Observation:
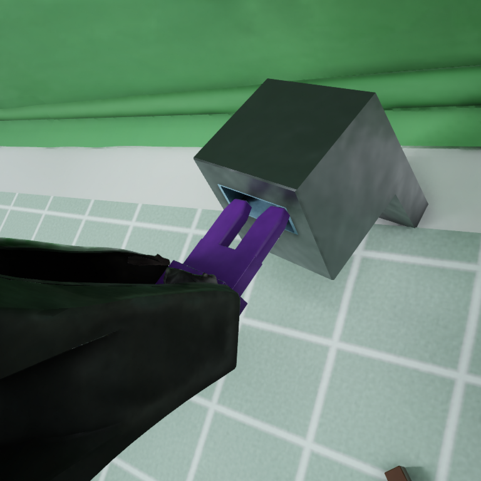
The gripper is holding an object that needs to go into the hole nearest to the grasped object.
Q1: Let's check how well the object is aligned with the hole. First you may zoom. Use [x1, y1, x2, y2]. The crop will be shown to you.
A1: [160, 100, 380, 320]
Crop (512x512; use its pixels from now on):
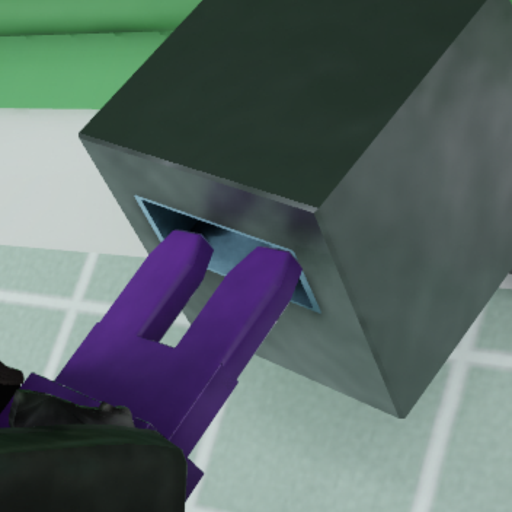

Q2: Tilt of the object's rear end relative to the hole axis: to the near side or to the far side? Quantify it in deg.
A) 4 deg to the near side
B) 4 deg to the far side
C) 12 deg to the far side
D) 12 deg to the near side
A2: B

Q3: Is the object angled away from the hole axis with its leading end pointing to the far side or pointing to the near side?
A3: Near side
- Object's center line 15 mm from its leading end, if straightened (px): (164, 333)

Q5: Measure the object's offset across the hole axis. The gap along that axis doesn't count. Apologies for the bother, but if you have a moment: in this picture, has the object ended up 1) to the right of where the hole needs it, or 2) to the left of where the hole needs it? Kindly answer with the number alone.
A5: 1

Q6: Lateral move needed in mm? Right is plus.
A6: -1 mm

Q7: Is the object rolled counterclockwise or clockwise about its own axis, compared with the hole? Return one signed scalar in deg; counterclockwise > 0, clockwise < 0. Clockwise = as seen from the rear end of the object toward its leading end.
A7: 12

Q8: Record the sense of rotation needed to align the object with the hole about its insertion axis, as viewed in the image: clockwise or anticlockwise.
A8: clockwise
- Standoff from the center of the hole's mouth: 2 mm

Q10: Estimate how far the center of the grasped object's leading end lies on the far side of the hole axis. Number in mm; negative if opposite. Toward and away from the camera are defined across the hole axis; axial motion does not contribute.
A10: -10

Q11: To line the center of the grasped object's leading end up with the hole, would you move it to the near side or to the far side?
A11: Far side
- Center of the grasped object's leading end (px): (237, 245)
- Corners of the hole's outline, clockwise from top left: (140, 199), (287, 250), (313, 308), (171, 253)

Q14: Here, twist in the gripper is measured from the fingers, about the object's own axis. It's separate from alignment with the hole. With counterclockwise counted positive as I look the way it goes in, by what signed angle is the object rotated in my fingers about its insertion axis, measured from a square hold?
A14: 2°
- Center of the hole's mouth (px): (224, 252)

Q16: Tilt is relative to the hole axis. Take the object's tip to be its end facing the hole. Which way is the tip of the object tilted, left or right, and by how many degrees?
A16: Left, 4 degrees

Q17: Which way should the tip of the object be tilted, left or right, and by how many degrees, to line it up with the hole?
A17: Right, 4 degrees
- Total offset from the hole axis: 10 mm
